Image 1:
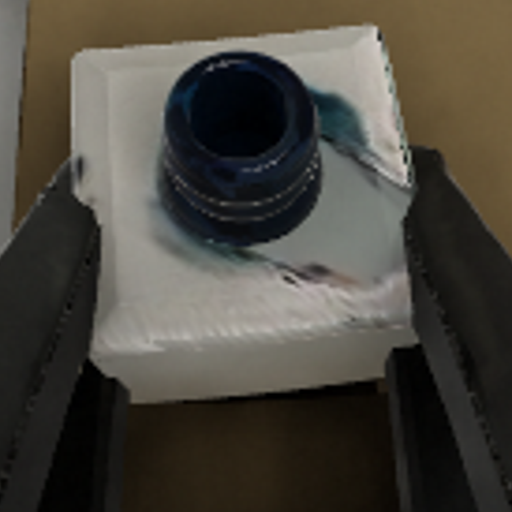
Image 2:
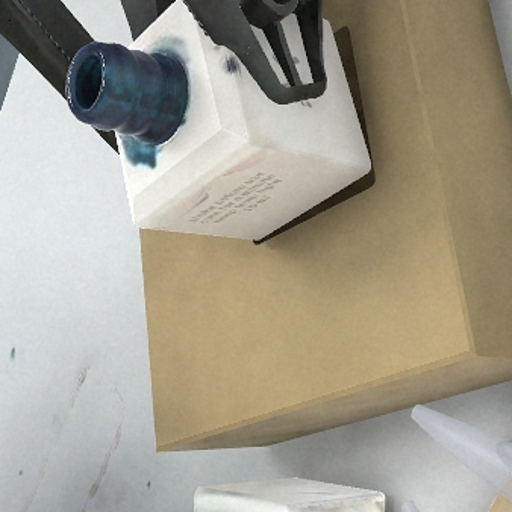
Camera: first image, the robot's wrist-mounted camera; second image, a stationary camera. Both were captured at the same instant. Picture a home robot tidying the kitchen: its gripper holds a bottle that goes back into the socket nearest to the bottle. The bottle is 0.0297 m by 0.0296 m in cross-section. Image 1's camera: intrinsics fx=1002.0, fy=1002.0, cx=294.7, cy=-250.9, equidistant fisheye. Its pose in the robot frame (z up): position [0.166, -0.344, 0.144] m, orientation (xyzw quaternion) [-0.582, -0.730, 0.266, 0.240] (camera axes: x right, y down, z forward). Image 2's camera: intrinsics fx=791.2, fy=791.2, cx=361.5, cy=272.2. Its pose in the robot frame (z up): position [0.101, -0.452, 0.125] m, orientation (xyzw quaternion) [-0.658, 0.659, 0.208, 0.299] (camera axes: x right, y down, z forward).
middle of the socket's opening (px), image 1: (253, 268)
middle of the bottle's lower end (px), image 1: (249, 267)
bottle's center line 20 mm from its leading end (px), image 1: (244, 206)
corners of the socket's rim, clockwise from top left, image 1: (115, 144), (378, 135), (405, 391), (114, 402)
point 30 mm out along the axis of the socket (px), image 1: (254, 195)
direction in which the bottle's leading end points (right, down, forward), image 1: [-0.02, 0.73, 0.69]
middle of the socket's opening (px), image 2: (299, 139)
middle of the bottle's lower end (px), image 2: (294, 134)
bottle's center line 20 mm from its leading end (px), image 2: (205, 111)
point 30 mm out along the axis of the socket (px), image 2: (157, 91)
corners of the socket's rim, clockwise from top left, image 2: (235, 101), (348, 23), (376, 184), (253, 247)
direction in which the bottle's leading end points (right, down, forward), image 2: [0.64, 0.05, 0.77]
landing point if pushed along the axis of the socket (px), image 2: (300, 136)
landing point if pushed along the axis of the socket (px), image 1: (249, 270)
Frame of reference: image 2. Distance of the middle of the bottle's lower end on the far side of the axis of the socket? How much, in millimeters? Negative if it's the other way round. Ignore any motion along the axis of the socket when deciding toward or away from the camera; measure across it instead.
-0.2
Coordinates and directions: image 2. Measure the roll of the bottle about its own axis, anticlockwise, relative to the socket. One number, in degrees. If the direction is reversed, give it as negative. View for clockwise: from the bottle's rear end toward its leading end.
4
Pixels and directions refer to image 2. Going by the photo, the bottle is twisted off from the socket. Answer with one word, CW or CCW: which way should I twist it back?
CW
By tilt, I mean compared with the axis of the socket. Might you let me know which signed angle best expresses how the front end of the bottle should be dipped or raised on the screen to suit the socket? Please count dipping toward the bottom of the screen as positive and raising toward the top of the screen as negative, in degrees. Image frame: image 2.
+3°
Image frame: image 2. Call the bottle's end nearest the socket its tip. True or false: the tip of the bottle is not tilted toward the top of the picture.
False
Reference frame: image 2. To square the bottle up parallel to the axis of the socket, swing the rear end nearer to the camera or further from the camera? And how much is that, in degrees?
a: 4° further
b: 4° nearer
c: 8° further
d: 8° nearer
a
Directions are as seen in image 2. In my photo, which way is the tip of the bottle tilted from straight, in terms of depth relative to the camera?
Away from the camera
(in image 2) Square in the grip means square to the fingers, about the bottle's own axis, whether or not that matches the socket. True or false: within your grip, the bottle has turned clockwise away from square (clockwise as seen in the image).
False
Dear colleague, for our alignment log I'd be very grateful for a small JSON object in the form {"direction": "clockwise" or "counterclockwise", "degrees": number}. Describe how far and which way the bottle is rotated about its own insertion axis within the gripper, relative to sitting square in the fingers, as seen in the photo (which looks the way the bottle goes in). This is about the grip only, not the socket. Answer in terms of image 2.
{"direction": "counterclockwise", "degrees": 6}
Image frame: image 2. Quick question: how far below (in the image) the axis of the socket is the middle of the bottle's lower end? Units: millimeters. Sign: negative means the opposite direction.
-0.5
